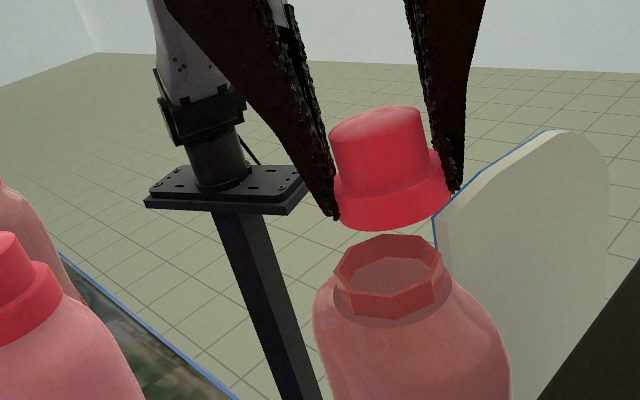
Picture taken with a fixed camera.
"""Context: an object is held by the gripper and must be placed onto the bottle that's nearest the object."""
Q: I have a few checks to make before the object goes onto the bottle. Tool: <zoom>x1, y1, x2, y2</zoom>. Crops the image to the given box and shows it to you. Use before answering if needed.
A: <zoom>320, 90, 600, 370</zoom>
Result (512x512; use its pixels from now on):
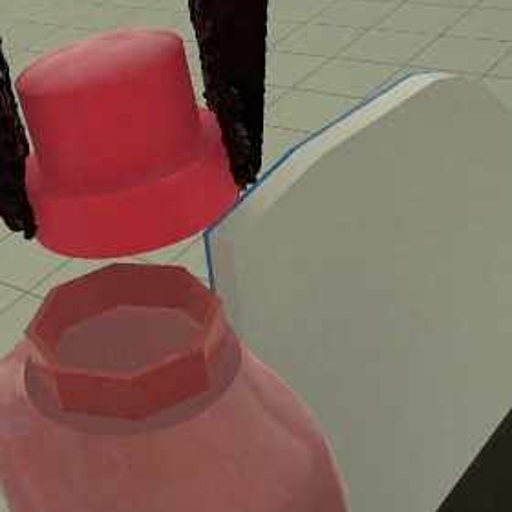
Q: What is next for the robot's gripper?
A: Tilt the object's tail end 4° to the right and 4° toward the viewer, pivoting on its bottom. Shift the object 0.0056 m to the left and 0.0234 m toward the viewer. Then push it straight on.
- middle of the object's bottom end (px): [134, 202]
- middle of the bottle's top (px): [121, 315]
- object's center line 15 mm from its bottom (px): [113, 123]
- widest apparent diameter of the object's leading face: 213 px
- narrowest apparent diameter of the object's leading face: 94 px
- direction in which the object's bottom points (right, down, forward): [0.29, 0.87, 0.40]
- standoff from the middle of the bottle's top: 0.0059 m
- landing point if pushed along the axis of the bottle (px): [140, 231]
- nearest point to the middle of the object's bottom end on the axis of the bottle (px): [115, 284]
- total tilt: 5°
